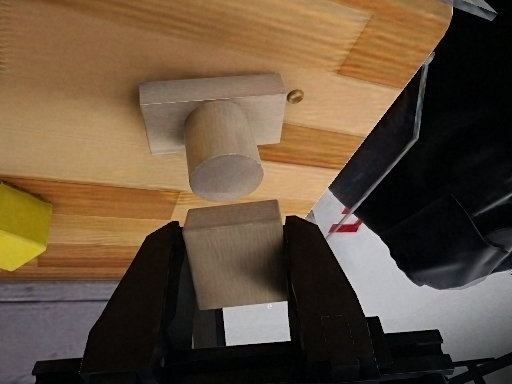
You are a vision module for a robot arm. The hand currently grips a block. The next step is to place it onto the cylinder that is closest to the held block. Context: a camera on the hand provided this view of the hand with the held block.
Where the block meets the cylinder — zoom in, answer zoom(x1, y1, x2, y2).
zoom(140, 130, 350, 340)
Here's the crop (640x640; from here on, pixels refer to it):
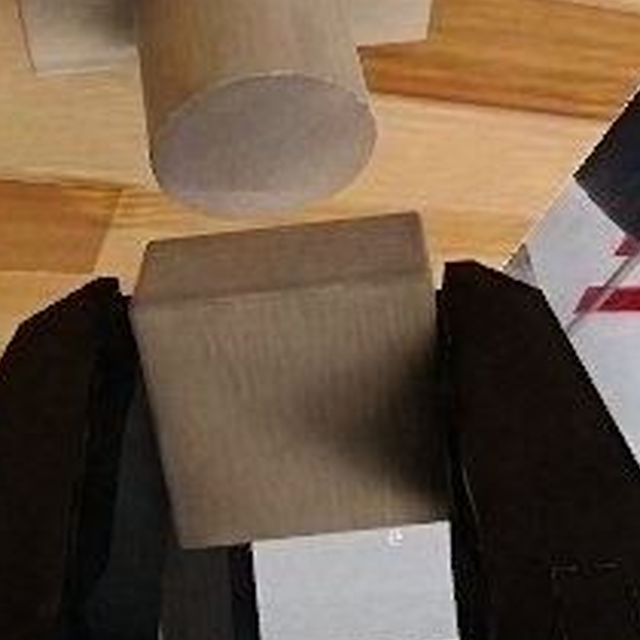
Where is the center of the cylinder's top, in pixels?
(265, 152)
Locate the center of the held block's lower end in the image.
(301, 345)
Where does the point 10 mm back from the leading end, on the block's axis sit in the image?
(299, 395)
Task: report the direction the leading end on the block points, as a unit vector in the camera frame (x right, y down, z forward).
[-0.02, -0.40, 0.91]
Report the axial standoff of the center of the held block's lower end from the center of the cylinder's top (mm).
30.3 mm
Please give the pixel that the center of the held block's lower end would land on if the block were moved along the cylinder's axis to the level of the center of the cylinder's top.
(263, 140)
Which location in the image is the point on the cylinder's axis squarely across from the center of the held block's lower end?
(303, 356)
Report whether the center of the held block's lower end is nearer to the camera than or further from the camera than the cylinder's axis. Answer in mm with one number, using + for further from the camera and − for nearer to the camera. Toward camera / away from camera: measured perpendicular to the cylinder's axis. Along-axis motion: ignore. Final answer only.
-2.4
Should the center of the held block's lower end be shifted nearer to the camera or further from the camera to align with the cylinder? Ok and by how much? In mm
further, 2.4 mm
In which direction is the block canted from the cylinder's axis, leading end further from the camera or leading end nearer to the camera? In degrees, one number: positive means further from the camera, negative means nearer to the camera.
29
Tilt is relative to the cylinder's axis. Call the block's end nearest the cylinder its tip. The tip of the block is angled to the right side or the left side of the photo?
It is angled to the right side.
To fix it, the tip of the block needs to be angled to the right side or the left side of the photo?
It needs to be angled to the left side.
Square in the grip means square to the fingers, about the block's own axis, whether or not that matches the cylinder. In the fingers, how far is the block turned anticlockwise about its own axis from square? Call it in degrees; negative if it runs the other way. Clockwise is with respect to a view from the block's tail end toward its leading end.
2
